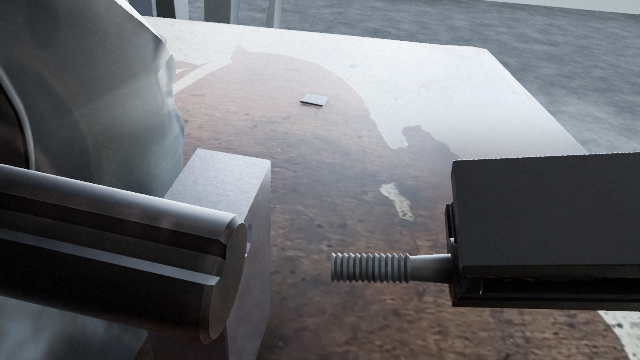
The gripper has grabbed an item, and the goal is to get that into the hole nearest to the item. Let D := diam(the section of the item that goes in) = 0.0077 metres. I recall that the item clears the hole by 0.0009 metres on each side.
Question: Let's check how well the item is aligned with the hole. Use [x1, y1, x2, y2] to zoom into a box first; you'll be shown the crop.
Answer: [170, 60, 470, 360]
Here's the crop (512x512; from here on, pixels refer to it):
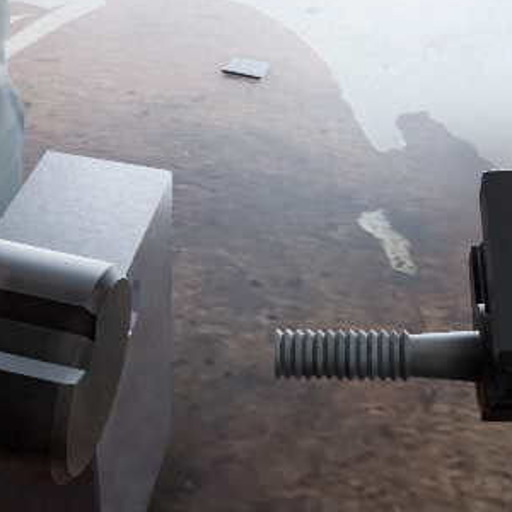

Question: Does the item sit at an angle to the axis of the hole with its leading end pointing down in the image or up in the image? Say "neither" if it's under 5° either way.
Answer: Down

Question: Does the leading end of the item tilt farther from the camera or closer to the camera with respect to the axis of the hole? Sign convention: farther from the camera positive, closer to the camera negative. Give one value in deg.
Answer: 4

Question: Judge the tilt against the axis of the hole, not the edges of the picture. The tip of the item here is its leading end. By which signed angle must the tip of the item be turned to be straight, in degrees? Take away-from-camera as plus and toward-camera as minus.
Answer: -4°

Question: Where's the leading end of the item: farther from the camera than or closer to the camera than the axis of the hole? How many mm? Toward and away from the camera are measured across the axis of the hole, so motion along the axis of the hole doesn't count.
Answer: Closer, 1 mm

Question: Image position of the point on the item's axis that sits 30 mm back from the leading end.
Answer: (478, 356)

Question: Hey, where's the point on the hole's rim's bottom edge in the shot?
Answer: (125, 338)

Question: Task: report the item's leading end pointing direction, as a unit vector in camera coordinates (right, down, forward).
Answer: [-0.99, 0.02, 0.15]

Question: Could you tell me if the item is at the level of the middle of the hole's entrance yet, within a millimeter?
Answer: No

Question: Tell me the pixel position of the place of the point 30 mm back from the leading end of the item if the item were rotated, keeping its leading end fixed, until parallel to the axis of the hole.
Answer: (474, 391)

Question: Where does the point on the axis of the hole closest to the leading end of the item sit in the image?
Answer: (280, 336)
